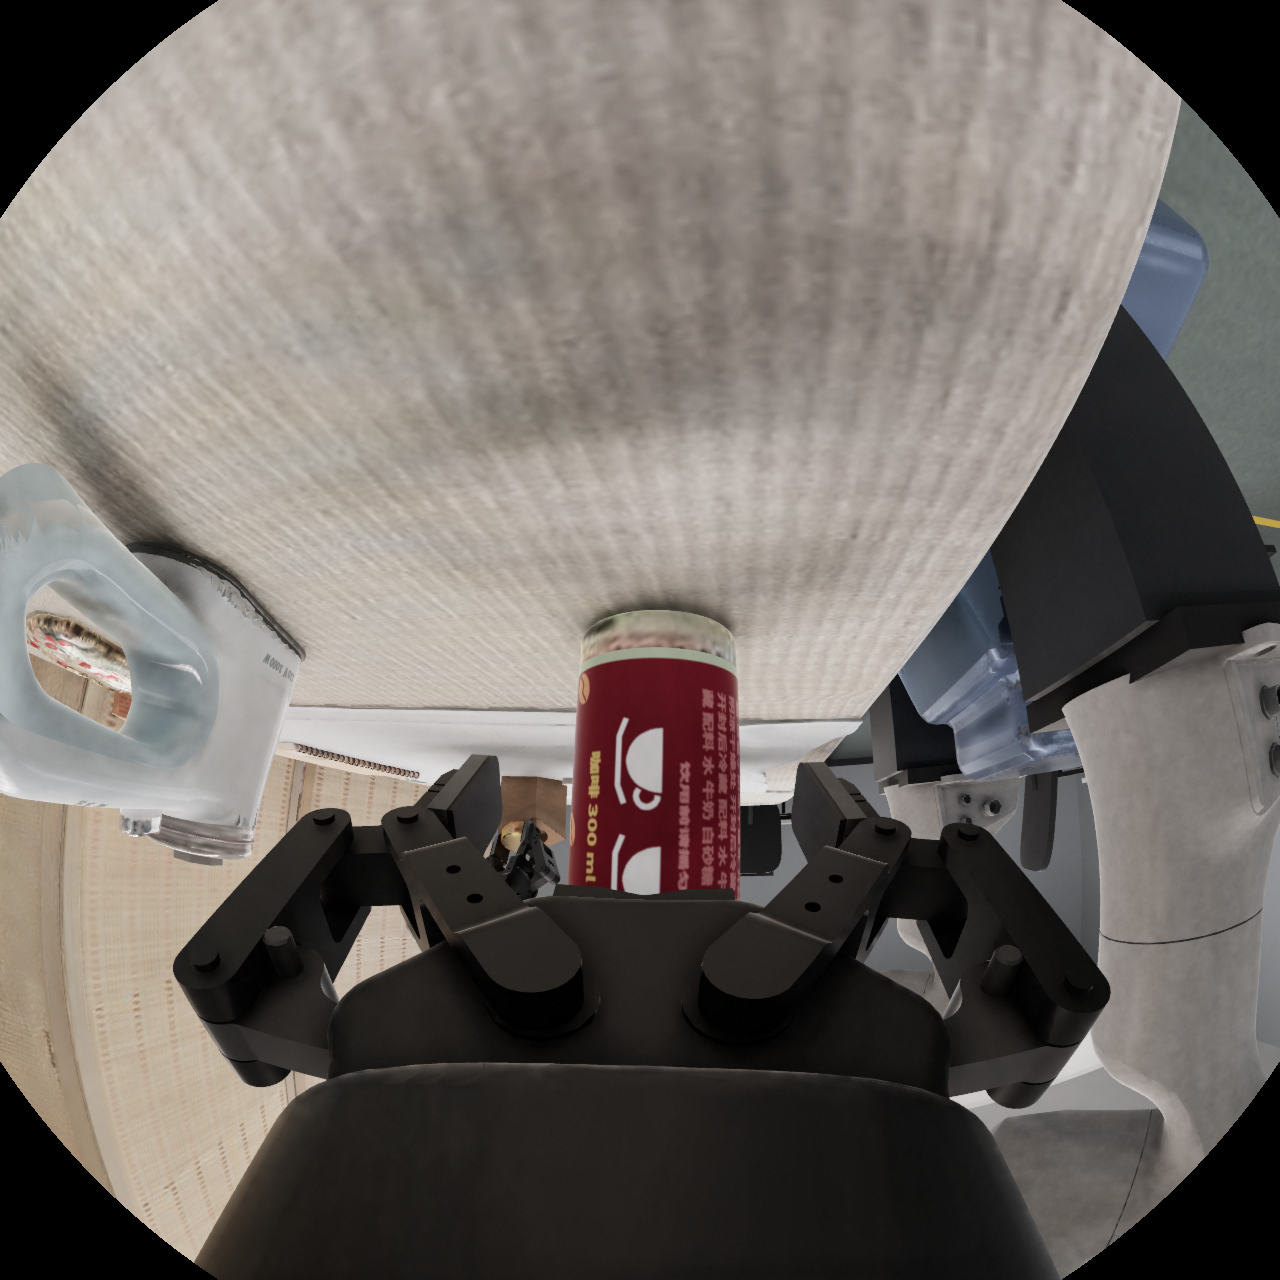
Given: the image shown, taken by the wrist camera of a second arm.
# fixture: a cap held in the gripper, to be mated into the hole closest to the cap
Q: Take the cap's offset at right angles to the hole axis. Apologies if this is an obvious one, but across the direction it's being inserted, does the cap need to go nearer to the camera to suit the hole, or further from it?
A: further
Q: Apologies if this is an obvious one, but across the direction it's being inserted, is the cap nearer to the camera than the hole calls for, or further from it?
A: nearer
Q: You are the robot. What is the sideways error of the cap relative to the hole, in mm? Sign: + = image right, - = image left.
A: -16.1 mm
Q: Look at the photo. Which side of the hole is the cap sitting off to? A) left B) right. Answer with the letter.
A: A
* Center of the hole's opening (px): (531, 836)
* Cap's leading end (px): (518, 830)
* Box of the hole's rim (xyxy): [515, 827, 547, 845]
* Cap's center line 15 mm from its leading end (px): (518, 840)
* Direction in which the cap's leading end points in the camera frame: [-0.12, -0.52, 0.84]
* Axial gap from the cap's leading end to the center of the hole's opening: 5.5 mm
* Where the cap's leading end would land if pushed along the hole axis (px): (518, 827)
